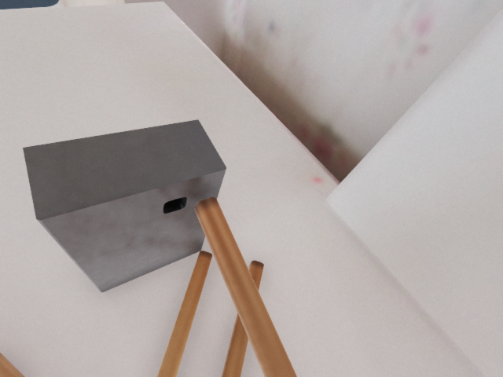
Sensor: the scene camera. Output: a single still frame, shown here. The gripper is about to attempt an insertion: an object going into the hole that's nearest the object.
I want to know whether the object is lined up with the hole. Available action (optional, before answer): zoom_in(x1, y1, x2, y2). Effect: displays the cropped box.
zoom_in(130, 170, 270, 310)
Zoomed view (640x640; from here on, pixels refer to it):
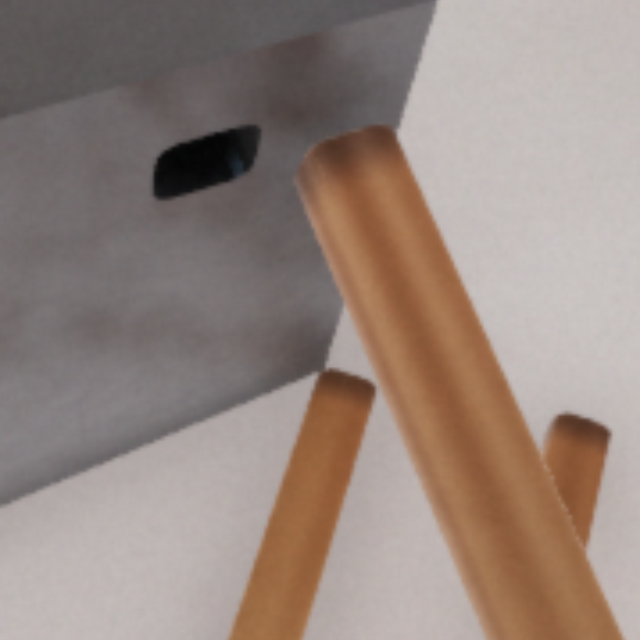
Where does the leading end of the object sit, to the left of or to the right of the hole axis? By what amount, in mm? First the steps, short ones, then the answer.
Leading end at (340, 147), hole at (207, 162)
Gap along the axis ≈ 3.4 mm
Pushed straight in, it lands at (322, 112)
Its miss has a component of 125.7 px right
Scale that way ≈ 13.17 px/mm
Offset = 125.7 / 13.17 = 9.5 mm
Final answer: 9.5 mm right
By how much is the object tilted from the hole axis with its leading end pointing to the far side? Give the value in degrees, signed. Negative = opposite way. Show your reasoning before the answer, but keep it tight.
If it were straight, the object would be seen about 65° from end-on
It's seen about 73° from end-on
Its rear end leans 73 - 65 = 8° to the far side, so its leading end points to the near side
Final answer: -8
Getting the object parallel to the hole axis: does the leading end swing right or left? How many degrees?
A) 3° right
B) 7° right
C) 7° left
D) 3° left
D
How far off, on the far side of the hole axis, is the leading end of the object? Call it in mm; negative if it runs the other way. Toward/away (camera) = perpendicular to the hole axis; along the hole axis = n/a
0.5
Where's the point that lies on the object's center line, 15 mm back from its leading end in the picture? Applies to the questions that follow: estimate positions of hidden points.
(416, 323)
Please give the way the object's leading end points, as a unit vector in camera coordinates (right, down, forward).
[-0.43, -0.86, 0.26]
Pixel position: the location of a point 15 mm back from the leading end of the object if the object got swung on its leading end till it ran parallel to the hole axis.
(424, 312)
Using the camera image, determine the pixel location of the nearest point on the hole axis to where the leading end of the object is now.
(223, 199)
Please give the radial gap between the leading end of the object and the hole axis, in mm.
9.6
